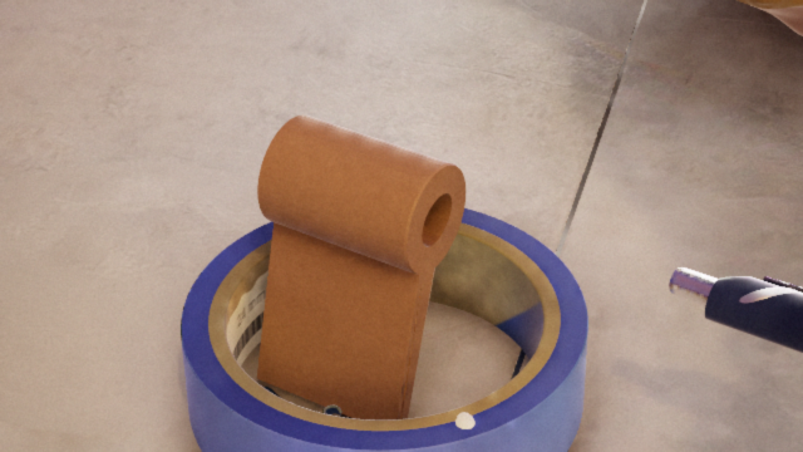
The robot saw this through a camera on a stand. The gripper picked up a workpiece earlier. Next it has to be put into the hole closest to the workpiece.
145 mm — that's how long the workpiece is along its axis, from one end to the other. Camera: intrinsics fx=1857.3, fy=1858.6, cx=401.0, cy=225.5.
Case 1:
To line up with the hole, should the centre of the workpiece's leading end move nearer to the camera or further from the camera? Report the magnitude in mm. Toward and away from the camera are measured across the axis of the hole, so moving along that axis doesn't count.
2.6 mm nearer

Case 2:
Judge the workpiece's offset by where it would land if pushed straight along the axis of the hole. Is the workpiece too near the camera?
No

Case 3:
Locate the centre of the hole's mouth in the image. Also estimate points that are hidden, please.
[437, 219]

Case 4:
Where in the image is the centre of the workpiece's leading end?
[672, 278]

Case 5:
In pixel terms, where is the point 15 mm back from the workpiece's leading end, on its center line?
[737, 301]

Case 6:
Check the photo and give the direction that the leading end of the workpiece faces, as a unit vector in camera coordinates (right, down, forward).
[-0.85, -0.31, 0.43]

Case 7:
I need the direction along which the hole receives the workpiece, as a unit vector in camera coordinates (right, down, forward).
[-0.85, -0.30, 0.44]

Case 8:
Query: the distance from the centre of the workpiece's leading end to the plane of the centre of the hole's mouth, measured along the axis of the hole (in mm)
55.7

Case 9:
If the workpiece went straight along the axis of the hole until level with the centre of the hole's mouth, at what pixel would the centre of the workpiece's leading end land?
[448, 202]

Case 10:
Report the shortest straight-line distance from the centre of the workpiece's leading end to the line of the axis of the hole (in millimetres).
5.3

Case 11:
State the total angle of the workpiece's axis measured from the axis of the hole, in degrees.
1
